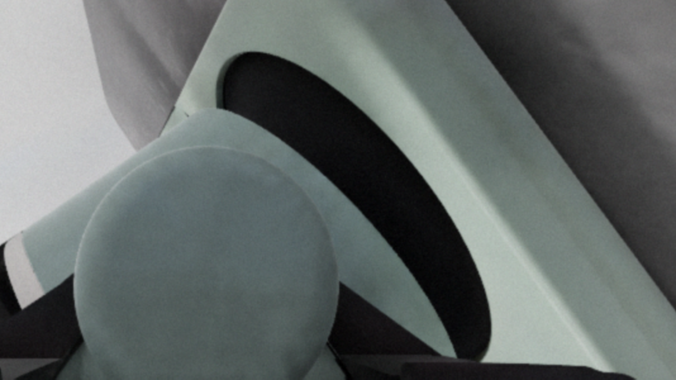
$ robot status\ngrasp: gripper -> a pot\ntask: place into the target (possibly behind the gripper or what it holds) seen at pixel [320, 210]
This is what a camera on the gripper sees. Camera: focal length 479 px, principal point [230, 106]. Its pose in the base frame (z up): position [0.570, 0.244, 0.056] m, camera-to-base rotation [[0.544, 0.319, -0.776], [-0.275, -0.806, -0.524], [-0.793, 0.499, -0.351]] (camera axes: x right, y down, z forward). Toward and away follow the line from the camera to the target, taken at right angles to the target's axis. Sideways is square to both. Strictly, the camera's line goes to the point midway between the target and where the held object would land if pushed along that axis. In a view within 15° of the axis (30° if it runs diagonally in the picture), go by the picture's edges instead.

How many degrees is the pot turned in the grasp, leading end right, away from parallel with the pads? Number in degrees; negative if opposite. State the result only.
49
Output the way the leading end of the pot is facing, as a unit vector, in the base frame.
[-0.04, 0.05, -1.00]
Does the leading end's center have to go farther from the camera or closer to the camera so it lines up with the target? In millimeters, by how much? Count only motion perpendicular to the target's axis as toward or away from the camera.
9 mm closer
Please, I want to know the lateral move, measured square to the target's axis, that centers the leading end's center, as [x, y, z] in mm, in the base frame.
[0.0, 11.9, 0.0]
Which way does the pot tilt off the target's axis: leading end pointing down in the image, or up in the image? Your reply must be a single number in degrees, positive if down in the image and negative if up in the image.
-4
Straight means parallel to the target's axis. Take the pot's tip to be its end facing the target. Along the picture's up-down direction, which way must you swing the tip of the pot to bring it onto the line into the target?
Downward
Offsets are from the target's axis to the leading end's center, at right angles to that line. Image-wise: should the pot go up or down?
Up
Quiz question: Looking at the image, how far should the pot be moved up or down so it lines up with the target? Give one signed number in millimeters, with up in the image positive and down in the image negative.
+7 mm
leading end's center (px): [299, 249]
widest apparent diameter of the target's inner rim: 391 px
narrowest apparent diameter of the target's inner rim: 148 px
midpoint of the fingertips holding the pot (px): [202, 238]
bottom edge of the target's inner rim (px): [450, 370]
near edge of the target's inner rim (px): [395, 144]
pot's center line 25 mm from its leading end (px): [259, 287]
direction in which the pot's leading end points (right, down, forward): [0.75, -0.56, 0.36]
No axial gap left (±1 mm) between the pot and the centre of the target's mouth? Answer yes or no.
no
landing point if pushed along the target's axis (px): [325, 228]
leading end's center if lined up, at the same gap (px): [294, 231]
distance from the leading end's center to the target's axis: 12 mm
